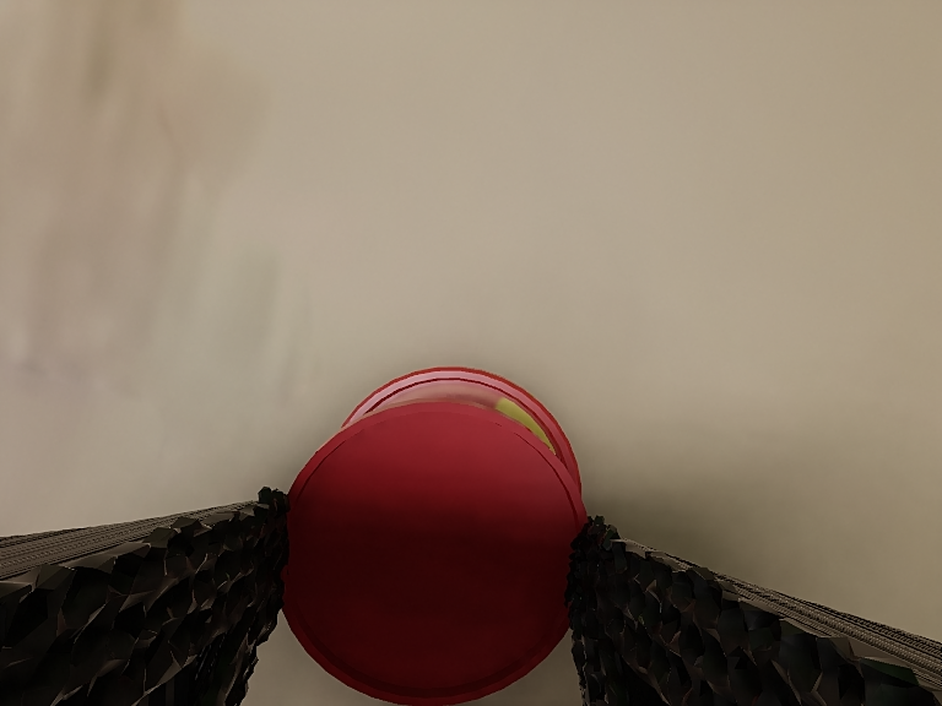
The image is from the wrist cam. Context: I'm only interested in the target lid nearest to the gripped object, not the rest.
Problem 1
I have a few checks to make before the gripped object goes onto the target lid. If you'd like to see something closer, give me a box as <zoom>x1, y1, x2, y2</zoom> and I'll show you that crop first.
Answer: <zoom>150, 206, 650, 706</zoom>
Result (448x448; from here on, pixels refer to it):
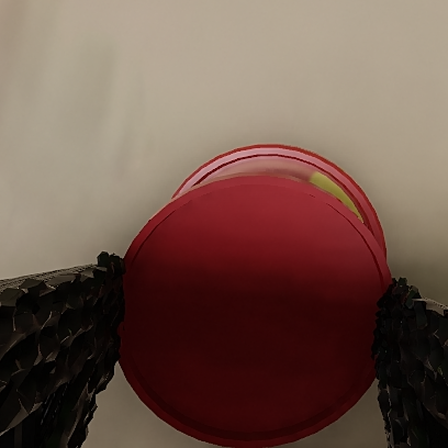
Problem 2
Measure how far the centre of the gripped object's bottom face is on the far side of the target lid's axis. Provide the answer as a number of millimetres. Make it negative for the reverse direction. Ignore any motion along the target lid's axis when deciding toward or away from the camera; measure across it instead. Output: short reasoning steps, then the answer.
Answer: Leading end at (255, 304), target lid at (268, 261)
Gap along the axis ≈ 13.7 mm
Pushed straight on, it lands at (263, 279)
Its miss has a component of 18.8 px away from the camera
Scale that way ≈ 4.64 px/mm
Offset = 18.8 / 4.64 = 4.1 mm
Answer: 4.1
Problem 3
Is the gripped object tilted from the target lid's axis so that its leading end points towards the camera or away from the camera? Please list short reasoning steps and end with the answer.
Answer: Leading end at (255, 304)
10 mm back along its center line: (255, 332)
If it were straight, that would be at (248, 328)
The difference has a component of 1.8 px away from the camera
At about 5.99 px/mm, that's 1.8 / 5.99 = 0.3 mm
Its tail end leans asin(0.3 / 10) = 2° that way, so its leading end points towards the camera
Answer: Towards
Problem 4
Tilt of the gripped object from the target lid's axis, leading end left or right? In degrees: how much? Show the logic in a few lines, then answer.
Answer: Leading end at (255, 304)
10 mm back along its center line: (255, 332)
If it were straight, that would be at (248, 328)
The difference has a component of 8.6 px right
At about 6.12 px/mm, that's 8.6 / 6.12 = 1.4 mm
Its tail end leans asin(1.4 / 10) = 8° that way, so its leading end points left
Answer: Left, 8°
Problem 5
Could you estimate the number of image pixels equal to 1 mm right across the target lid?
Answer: 4.7
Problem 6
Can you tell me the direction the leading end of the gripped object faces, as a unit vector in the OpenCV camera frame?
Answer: [-0.07, -0.10, 0.99]
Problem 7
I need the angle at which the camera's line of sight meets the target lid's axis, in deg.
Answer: 17°
